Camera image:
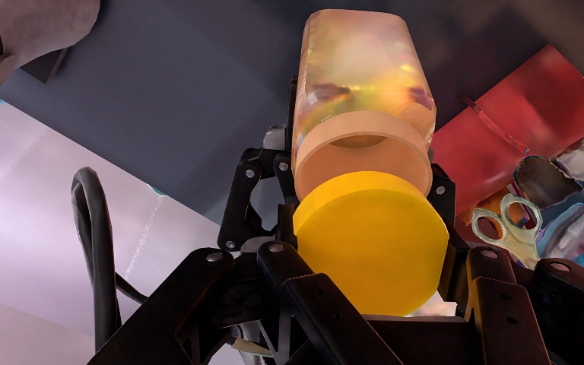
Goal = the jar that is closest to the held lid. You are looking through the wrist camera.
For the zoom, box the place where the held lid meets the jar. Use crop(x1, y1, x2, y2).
crop(280, 90, 540, 350)
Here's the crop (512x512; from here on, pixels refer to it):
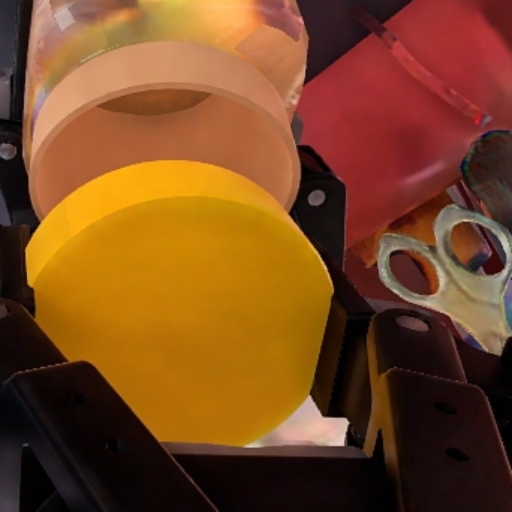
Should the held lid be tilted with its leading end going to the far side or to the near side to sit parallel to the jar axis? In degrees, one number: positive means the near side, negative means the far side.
20
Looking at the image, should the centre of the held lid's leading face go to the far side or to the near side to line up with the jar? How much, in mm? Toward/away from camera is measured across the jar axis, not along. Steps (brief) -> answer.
Leading end at (161, 296), jar at (161, 190)
Gap along the axis ≈ 15.4 mm
Pushed straight on, it lands at (157, 239)
Its miss has a component of 48.9 px to the far side
Scale that way ≈ 3.32 px/mm
Offset = 48.9 / 3.32 = 14.7 mm
Answer: Near side, 14.7 mm
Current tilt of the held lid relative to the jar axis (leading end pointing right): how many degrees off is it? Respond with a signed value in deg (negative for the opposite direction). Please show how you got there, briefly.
Leading end at (161, 296)
10 mm back along its center line: (170, 324)
If it were straight, that would be at (164, 338)
The difference has a component of 7.4 px right
At about 5.35 px/mm, that's 7.4 / 5.35 = 1.4 mm
Its rear end leans asin(1.4 / 10) = 8° that way, so its leading end points left
Answer: -8
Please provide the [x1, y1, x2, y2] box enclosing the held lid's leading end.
[14, 160, 308, 414]
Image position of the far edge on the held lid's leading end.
(177, 412)
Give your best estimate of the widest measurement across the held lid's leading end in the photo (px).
295 px
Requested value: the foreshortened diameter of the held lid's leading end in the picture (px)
250 px
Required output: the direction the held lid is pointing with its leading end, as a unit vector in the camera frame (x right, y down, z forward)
[-0.01, -0.39, 0.92]
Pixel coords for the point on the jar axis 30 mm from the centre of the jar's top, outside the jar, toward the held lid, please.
(172, 310)
